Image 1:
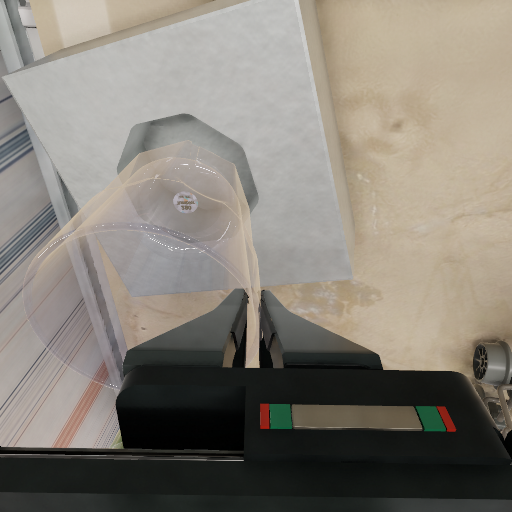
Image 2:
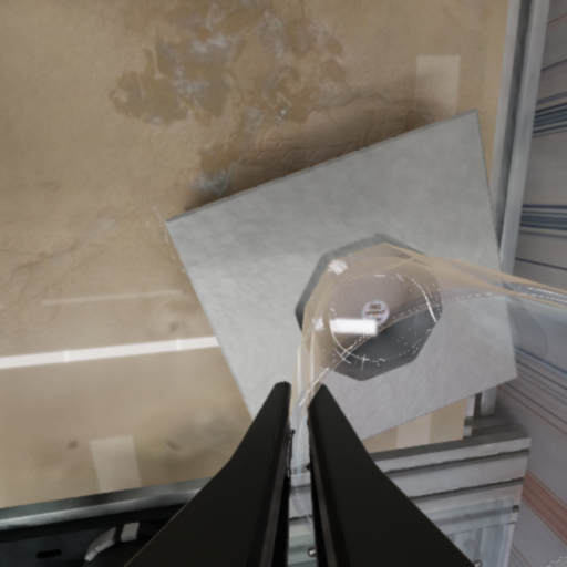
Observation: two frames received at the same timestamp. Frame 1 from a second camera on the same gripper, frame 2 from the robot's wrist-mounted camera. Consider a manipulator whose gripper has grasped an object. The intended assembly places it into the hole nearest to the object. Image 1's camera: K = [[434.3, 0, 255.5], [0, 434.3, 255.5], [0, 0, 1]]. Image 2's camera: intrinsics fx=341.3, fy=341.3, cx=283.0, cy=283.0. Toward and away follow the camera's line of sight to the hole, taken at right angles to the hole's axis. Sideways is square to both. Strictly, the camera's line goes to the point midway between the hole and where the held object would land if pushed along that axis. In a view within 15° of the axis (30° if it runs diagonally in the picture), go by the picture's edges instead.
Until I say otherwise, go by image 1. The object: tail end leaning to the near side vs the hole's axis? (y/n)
yes
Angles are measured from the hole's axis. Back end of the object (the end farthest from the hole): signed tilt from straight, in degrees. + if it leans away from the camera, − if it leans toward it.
-7°
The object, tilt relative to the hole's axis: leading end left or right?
left
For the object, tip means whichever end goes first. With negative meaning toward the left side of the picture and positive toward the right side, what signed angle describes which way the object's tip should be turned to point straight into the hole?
+7°
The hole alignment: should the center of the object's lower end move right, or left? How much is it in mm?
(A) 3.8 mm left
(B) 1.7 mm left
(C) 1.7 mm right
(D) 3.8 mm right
A
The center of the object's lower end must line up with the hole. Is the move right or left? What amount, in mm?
left, 3.8 mm
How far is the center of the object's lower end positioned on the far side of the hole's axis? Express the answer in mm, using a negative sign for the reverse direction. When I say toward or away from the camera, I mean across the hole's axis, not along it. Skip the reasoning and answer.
1.7
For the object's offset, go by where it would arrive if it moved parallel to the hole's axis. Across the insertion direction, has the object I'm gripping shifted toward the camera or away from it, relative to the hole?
It has shifted away from the camera.
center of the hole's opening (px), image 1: [186, 185]
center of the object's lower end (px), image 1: [186, 199]
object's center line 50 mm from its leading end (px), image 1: [167, 257]
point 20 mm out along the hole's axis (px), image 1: [173, 205]
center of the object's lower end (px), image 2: [373, 310]
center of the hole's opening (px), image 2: [371, 311]
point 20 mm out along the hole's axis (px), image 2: [389, 326]
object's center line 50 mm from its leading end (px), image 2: [410, 367]
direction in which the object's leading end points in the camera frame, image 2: [0.01, -0.30, 0.95]
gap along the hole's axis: 8.2 mm
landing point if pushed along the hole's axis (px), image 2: [366, 304]
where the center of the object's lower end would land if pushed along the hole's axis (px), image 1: [191, 191]
